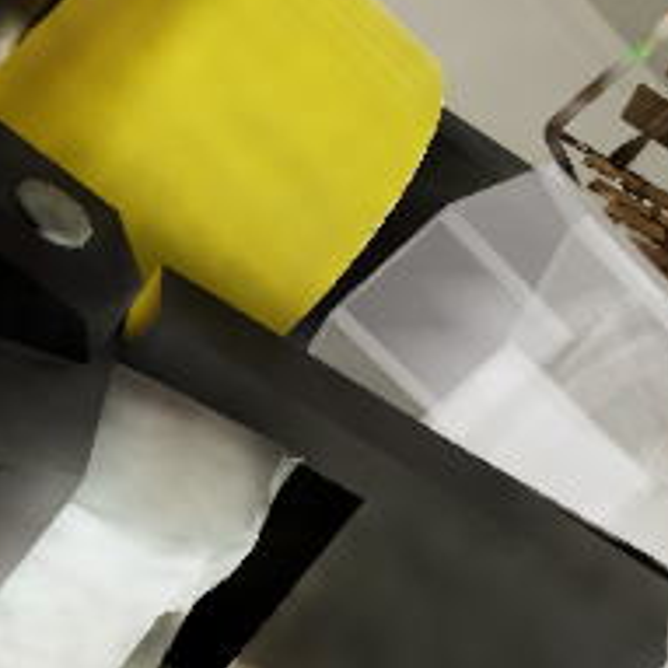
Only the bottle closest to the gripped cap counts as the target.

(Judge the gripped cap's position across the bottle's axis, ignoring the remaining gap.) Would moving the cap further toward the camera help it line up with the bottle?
Yes
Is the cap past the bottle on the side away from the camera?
Yes
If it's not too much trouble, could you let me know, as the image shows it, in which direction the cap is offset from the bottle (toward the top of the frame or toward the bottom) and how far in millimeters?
Toward the bottom of the frame, 4.4 mm
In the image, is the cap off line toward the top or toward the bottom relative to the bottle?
Toward the bottom
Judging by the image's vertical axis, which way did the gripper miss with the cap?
Down
